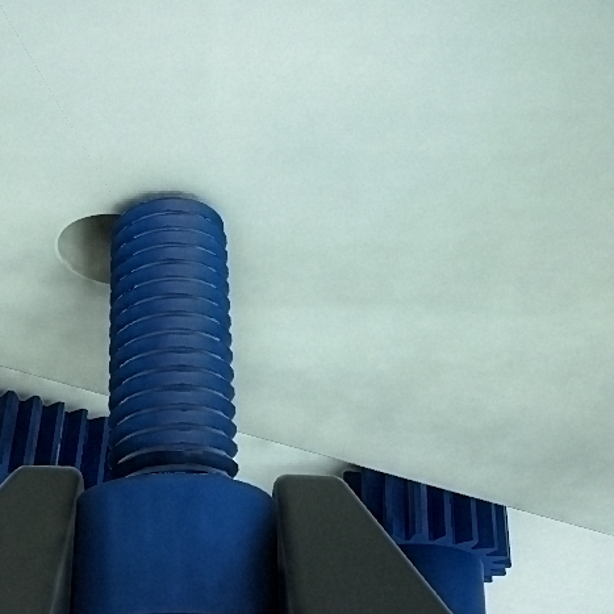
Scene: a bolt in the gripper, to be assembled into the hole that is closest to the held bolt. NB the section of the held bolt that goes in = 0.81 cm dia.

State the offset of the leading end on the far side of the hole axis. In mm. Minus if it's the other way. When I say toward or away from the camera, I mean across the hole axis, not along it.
-4.6
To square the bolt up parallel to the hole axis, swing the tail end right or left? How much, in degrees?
Left, 6 degrees
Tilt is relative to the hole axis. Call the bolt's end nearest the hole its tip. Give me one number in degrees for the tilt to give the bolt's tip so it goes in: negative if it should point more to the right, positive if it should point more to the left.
-6°
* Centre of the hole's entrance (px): (118, 252)
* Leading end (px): (168, 231)
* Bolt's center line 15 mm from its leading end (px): (171, 428)
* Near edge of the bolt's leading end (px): (173, 196)
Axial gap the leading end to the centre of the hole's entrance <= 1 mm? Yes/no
Yes
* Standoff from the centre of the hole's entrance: 1.0 mm
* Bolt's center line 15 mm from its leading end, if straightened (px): (148, 424)
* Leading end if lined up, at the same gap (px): (116, 263)
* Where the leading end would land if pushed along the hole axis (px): (169, 221)
